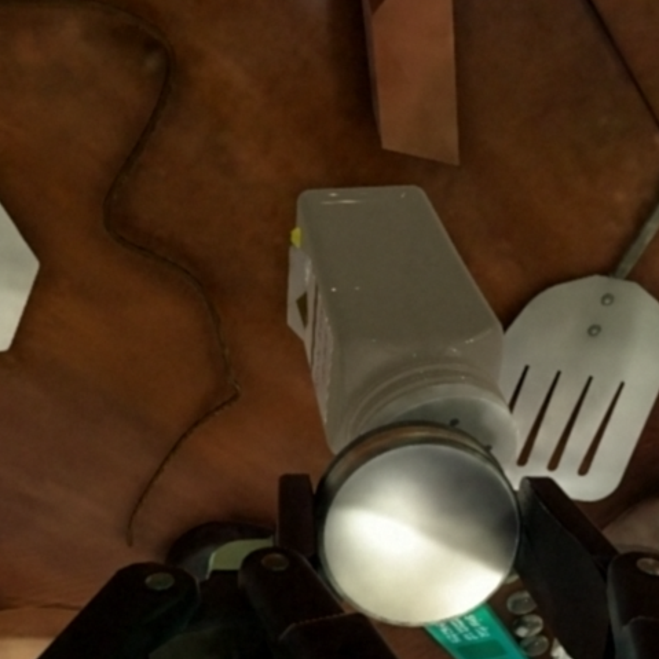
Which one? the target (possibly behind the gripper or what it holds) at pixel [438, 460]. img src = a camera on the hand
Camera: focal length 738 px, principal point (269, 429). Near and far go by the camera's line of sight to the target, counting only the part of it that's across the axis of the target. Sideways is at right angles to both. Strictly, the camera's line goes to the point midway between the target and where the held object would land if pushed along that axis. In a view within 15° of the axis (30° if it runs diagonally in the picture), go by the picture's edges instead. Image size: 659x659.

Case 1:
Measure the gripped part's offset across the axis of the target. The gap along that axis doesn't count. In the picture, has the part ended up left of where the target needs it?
Yes
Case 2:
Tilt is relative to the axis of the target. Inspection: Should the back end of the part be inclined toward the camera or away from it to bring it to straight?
The back end should be inclined 28° away from the camera.
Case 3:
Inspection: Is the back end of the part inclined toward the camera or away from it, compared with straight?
The back end is inclined 28° toward the camera.
